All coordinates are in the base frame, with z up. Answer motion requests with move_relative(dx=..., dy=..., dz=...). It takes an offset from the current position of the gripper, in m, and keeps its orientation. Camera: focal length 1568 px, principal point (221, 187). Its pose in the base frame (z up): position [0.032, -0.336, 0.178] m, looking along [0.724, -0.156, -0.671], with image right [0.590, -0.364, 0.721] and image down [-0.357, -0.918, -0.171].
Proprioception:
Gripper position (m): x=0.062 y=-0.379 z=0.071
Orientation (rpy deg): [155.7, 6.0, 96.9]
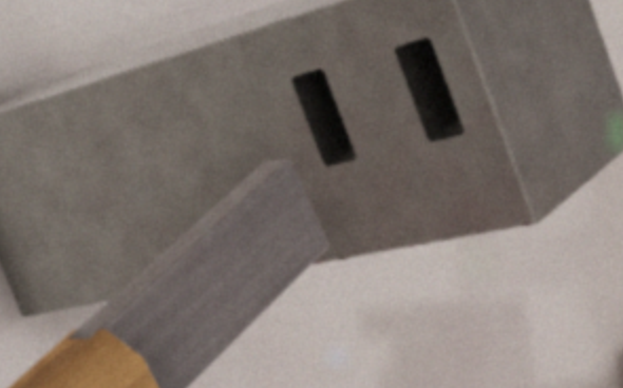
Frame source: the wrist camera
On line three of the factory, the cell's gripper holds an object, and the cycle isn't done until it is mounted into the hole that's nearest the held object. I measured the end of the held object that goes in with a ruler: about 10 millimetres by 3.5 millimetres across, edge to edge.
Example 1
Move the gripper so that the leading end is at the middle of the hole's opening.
move_relative(dx=0.028, dy=0.002, dz=-0.001)

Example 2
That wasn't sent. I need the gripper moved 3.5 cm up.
move_relative(dx=0.000, dy=0.000, dz=0.035)

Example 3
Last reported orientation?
[155.7, 6.0, 96.9]
